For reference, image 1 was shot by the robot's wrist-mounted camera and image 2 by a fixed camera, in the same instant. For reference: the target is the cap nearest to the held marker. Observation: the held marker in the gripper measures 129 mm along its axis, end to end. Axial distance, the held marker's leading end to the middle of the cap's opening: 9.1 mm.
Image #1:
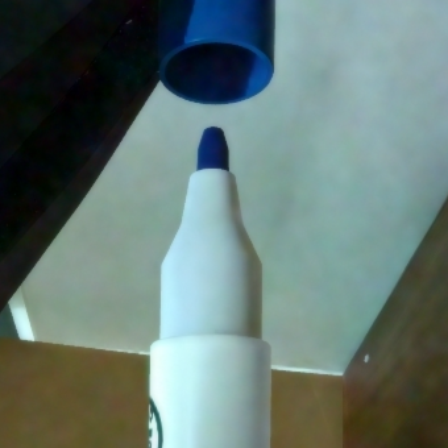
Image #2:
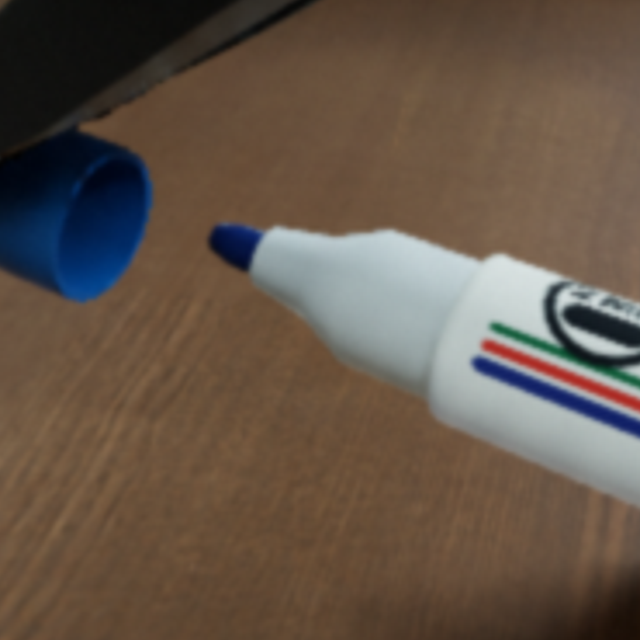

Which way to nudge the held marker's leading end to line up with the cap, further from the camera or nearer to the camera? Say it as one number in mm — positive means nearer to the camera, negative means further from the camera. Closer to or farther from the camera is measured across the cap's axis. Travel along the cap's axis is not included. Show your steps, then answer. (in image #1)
Image #1: leading end at (213, 126), cap at (215, 74)
Image #2: leading end at (210, 234), cap at (103, 226)
Let g be the gap along the axis, d the offset away from image #1's camera, and s the offset to the right in image #1
s ≈ -0.2 mm
In image #1 it looks 5.6 mm out along the axis: 0.87 g + 0.49 d = 5.6
In image #2 it looks 9.6 mm out along the axis: 0.85 g - 0.42 d + 0.32 s = 9.6
Solving: g = 9.1 mm, d = -4.7 mm
Answer: -4.7
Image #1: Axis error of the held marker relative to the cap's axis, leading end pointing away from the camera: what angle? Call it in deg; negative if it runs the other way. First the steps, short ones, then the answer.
Leading end at (213, 126)
30 mm back along its center line: (210, 365)
If it were straight, that would be at (208, 365)
The difference has a component of 0.2 px further from the camera
At about 1.28 px/mm, that's 0.2 / 1.28 = 0.2 mm
Its rear end leans asin(0.2 / 30) = 0° that way
Answer: 0
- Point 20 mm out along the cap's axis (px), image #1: (212, 227)
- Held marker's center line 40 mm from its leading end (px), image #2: (601, 389)
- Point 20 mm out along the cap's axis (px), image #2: (280, 296)
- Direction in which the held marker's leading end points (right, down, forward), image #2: [-0.85, -0.31, 0.42]
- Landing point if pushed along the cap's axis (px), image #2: (133, 204)
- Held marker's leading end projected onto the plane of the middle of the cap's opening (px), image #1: (214, 52)
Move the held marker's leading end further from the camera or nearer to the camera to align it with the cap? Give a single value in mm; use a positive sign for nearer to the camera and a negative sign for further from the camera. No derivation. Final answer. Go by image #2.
3.6
